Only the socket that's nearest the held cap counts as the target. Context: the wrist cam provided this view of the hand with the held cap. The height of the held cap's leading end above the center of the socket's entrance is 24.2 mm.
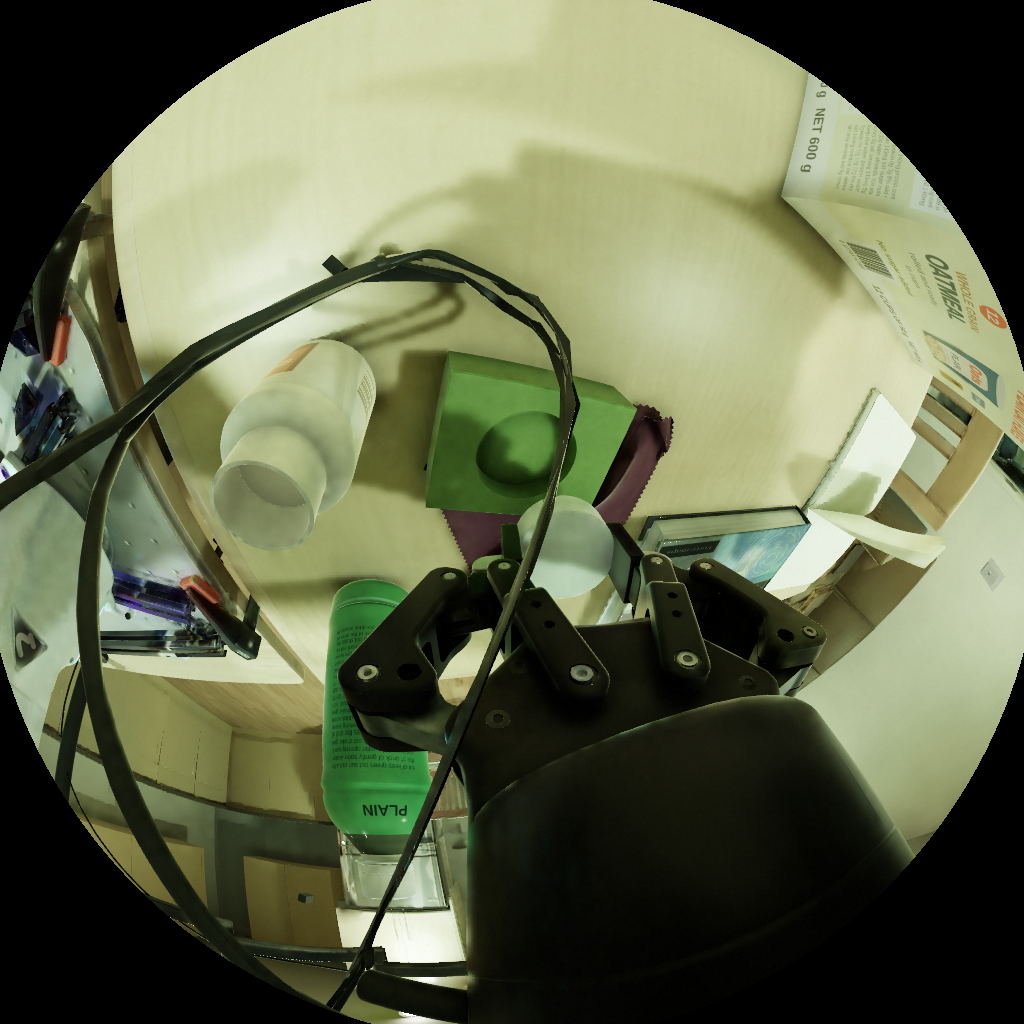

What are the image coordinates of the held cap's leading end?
[559, 539]

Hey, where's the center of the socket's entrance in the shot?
[527, 457]

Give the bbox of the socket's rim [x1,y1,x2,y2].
[475, 411, 576, 498]

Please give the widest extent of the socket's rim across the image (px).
103 px

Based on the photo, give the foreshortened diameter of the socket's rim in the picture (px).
84 px

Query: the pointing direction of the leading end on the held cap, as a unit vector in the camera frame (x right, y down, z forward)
[-0.04, -0.37, 0.93]

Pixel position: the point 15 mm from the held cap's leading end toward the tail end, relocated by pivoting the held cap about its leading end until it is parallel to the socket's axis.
[569, 562]

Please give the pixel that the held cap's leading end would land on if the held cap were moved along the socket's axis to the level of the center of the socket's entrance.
[546, 506]

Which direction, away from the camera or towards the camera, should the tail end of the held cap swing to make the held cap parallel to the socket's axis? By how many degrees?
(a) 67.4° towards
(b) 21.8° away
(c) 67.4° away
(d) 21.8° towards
b

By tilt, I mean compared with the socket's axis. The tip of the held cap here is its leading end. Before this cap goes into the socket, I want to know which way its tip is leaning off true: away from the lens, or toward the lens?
Away from the lens

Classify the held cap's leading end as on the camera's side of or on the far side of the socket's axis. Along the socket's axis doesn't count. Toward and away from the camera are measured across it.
far side
